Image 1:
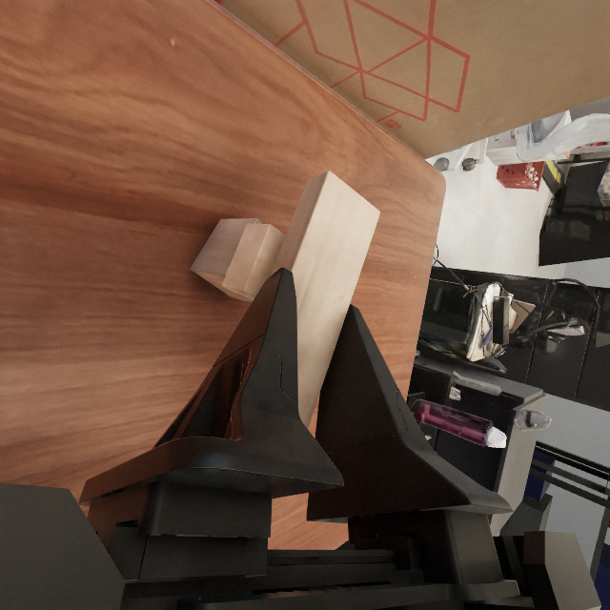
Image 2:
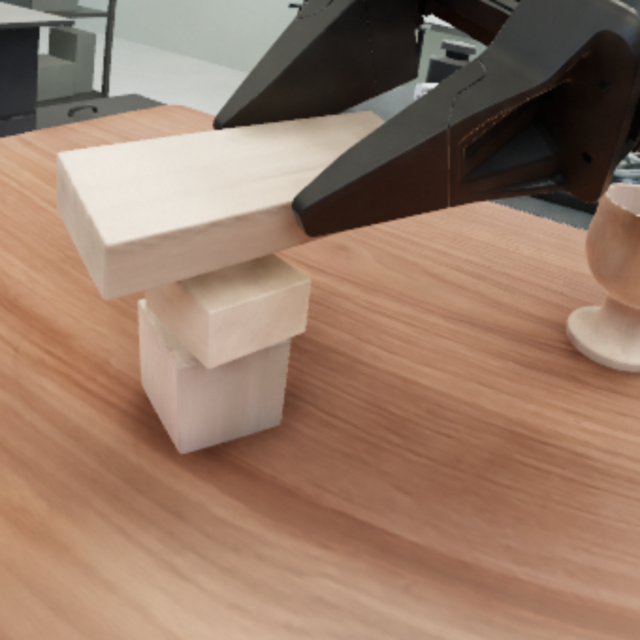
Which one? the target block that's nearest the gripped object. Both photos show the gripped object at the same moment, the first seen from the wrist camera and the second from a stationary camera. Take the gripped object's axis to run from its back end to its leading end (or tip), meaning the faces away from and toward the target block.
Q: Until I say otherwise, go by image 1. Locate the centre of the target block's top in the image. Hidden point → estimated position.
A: (282, 272)
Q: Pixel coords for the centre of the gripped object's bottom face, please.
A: (296, 299)
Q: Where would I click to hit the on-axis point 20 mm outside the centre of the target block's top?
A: (318, 278)
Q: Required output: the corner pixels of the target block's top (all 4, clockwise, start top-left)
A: (271, 222), (315, 255), (292, 316), (242, 291)
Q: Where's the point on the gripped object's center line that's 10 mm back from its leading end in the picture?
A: (311, 300)
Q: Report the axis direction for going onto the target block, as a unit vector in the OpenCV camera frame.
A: [-0.71, -0.18, 0.68]
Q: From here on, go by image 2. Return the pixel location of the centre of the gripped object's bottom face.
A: (258, 209)
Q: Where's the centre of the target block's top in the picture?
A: (226, 264)
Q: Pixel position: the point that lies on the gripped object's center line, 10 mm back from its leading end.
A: (267, 175)
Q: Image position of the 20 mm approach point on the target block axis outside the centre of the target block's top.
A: (233, 184)
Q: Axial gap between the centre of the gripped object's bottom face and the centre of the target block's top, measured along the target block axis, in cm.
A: 1.1 cm
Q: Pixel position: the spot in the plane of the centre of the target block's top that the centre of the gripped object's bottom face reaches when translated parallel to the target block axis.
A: (254, 252)
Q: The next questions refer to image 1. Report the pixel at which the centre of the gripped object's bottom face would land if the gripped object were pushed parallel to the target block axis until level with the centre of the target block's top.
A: (277, 295)
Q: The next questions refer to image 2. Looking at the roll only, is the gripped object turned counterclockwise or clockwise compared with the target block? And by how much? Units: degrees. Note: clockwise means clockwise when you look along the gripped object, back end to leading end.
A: 1 degree clockwise
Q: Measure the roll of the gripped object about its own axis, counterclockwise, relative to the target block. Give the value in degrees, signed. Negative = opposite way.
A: -1
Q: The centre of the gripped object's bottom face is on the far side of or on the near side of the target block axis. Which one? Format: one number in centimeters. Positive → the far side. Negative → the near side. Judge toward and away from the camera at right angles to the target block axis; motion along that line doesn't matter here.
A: 0.7
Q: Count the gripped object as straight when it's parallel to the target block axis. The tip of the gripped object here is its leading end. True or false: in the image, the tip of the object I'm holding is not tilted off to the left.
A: False
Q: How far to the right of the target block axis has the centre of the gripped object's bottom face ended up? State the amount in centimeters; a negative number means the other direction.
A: 0.6
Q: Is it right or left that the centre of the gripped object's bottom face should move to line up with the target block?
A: left
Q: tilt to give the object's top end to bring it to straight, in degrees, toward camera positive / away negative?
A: -13°
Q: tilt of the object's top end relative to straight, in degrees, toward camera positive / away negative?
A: +13°
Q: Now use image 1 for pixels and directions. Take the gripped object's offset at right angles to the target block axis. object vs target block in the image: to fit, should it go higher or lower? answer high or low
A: high
